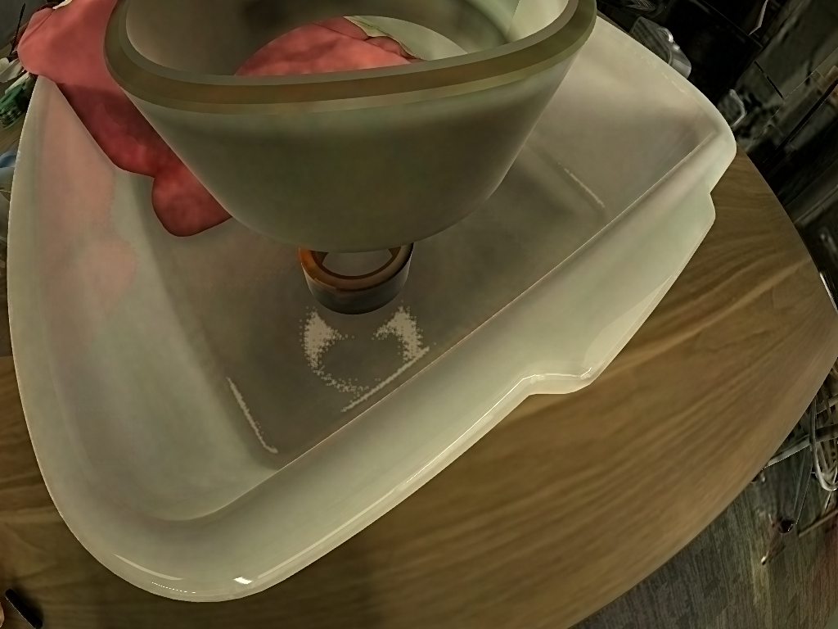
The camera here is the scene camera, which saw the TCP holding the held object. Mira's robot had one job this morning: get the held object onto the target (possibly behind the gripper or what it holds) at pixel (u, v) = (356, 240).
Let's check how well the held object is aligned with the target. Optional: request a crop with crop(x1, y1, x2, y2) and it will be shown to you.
crop(80, 0, 570, 490)
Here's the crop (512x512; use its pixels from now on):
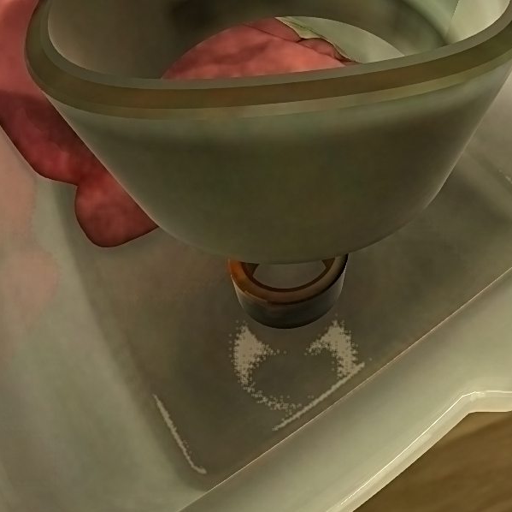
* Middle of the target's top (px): (288, 250)
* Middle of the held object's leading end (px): (284, 101)
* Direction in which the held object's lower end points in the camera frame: [-0.09, 0.16, 0.98]
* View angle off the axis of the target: 34°
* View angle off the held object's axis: 43°
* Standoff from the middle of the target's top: 66.9 mm
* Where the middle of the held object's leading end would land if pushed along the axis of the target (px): (288, 251)
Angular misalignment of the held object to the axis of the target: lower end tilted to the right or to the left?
Right
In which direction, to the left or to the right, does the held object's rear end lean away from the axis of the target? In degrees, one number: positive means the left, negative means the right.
+3
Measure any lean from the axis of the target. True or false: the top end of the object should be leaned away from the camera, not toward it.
True
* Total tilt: 14°
